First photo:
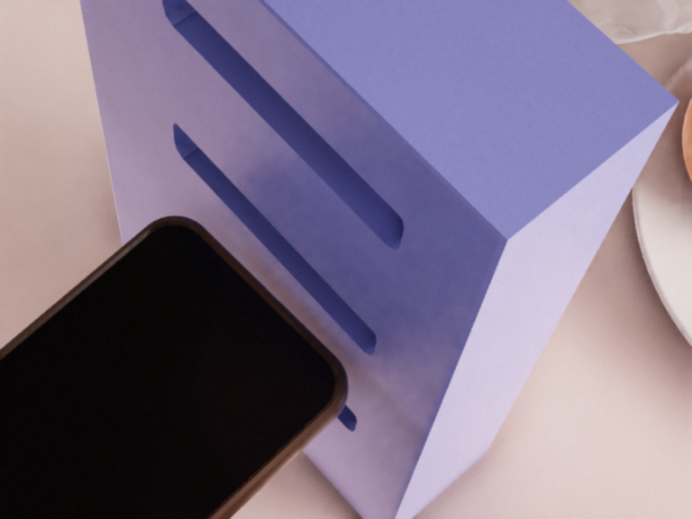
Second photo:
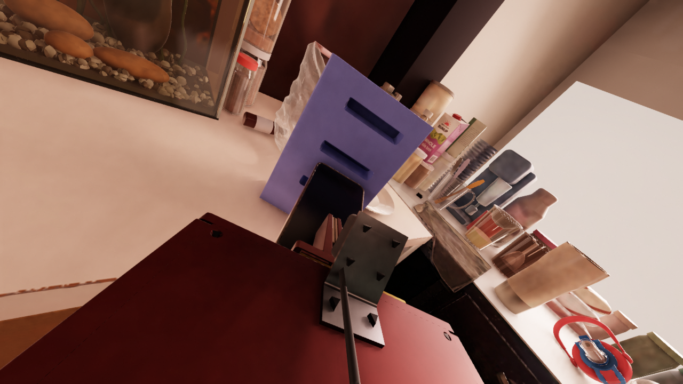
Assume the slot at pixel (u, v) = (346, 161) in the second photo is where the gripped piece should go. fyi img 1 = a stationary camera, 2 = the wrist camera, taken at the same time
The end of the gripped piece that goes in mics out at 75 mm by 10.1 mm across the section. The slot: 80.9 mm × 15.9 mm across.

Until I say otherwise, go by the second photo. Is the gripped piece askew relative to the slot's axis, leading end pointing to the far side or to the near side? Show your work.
If it were straight, the gripped piece would be seen about 25° from end-on
It's seen about 31° from end-on
Its back end leans 31 - 25 = 6° to the far side, so its leading end points to the near side
Answer: Near side
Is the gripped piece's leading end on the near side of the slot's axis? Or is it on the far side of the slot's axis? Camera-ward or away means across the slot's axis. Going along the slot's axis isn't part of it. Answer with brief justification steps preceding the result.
The second photo: leading end at (340, 176), slot at (346, 161)
The first photo: leading end at (269, 293), slot at (270, 238)
Let g be the gap along the axis, d the offset away from the second photo's camera, and s the offset to the right in the second photo
s ≈ -1.6 mm
In the second photo it looks 21.8 mm out along the axis: 0.35 g + 0.94 d + 0.01 s = 21.8
In the first photo it looks 9.4 mm out along the axis: 0.95 g + 0.25 d - 0.18 s = 9.4
Solving: g = 3.9 mm, d = 21.8 mm
Answer: Far side
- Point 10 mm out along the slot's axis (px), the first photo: (241, 260)
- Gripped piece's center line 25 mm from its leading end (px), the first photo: (200, 354)
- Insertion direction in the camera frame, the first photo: [0.74, -0.57, 0.34]
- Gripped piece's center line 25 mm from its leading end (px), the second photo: (338, 185)
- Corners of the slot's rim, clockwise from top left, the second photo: (324, 139), (374, 172), (367, 181), (318, 149)
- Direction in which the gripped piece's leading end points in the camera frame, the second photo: [0.14, -0.56, 0.82]
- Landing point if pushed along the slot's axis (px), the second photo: (341, 174)
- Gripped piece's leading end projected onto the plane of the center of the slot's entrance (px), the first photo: (280, 285)
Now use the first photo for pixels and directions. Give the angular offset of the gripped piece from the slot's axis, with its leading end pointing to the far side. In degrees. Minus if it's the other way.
-4
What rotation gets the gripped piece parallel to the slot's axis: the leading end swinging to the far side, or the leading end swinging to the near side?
Far side
